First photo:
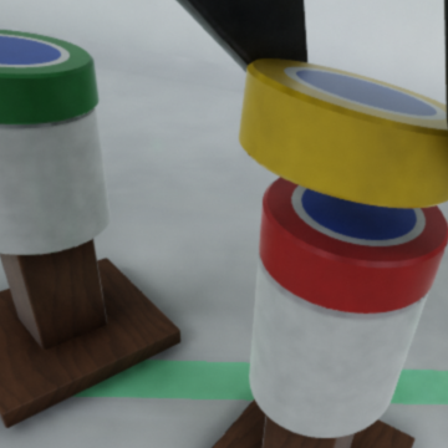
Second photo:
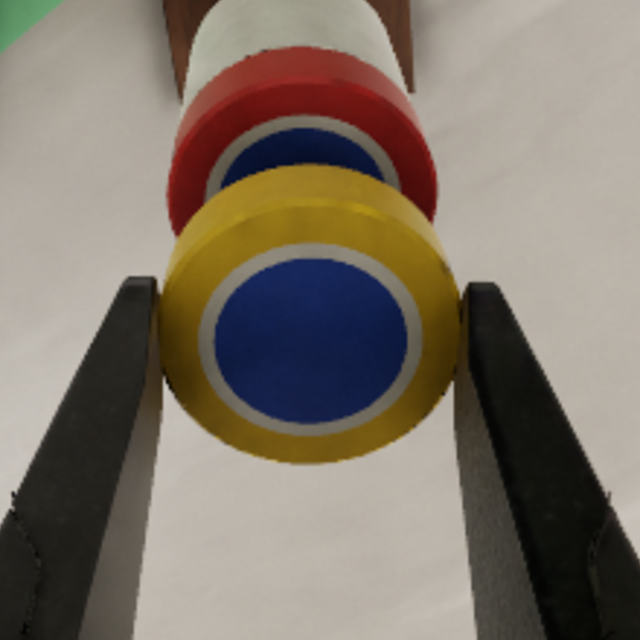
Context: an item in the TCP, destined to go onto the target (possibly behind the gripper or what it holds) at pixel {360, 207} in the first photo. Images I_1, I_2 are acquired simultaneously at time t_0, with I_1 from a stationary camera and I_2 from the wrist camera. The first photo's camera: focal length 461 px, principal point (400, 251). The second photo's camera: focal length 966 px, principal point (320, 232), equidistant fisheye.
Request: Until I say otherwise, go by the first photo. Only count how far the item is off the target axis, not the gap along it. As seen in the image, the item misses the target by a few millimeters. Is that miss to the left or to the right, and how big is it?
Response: To the left, 3 mm
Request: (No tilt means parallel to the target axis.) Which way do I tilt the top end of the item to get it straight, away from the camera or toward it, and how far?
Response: Toward the camera, 7 degrees
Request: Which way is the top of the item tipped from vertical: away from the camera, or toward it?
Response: away
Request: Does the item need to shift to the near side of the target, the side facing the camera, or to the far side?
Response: far
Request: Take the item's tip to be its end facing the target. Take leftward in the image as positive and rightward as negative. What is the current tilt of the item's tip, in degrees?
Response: 2°
